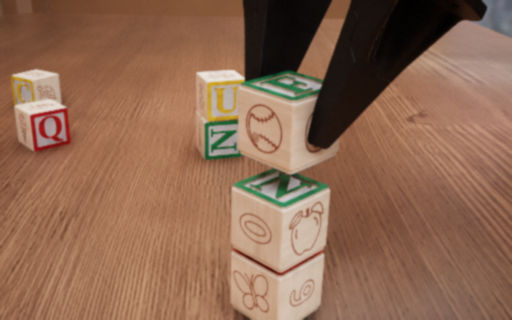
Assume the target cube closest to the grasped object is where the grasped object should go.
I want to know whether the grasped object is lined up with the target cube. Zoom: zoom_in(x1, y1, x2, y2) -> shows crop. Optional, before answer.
zoom_in(150, 30, 370, 250)
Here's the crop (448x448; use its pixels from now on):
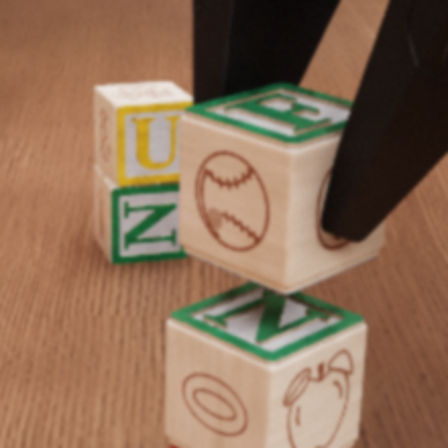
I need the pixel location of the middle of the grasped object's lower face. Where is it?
[281, 252]
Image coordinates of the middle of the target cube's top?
[267, 316]
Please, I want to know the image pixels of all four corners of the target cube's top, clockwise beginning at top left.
[166, 314], [262, 276], [367, 317], [272, 361]
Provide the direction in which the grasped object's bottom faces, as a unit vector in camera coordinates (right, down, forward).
[-0.02, 0.91, 0.40]
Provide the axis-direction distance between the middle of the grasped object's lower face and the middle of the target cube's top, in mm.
13 mm
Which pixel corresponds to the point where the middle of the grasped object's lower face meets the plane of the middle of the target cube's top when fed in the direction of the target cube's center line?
[278, 310]
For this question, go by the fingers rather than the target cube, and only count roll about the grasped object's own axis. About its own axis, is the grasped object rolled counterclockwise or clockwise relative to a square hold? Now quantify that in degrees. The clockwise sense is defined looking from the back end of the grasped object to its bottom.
Clockwise, 1 deg
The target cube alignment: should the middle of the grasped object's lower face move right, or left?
Left
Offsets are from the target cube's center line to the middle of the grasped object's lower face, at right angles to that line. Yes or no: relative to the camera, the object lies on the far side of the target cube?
Yes
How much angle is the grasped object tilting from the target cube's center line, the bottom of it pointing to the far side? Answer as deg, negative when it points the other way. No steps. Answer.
+2
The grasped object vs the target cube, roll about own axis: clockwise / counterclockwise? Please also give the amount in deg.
Clockwise, 1 deg
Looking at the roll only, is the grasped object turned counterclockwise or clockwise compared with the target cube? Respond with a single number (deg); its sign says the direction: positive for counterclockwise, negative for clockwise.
-1
